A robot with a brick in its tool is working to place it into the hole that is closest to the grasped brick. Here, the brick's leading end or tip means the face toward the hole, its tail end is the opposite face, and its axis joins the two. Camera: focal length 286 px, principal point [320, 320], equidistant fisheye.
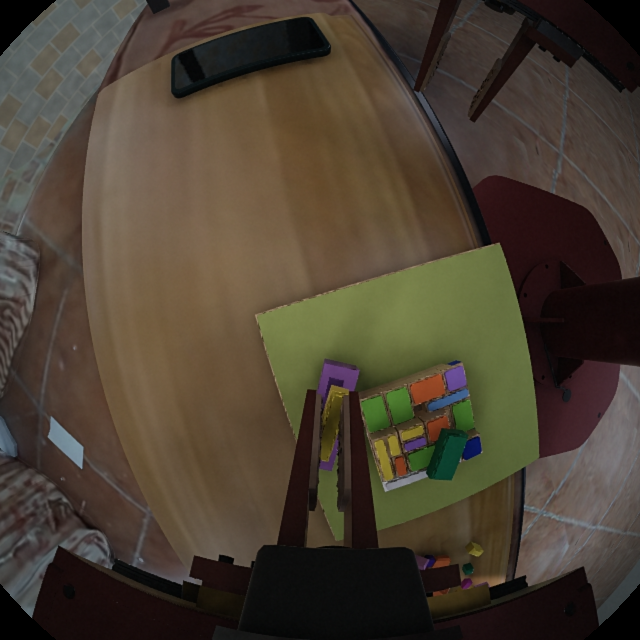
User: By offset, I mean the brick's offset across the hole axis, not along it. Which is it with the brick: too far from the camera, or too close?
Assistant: Too close to the camera, 5.3 mm.

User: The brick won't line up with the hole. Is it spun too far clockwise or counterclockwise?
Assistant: It's spun 3° too far clockwise.

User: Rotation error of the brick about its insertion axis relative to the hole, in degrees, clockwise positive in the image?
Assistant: +3

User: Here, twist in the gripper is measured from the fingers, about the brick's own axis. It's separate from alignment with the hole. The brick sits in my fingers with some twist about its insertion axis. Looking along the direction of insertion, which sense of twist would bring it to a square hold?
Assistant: Counterclockwise
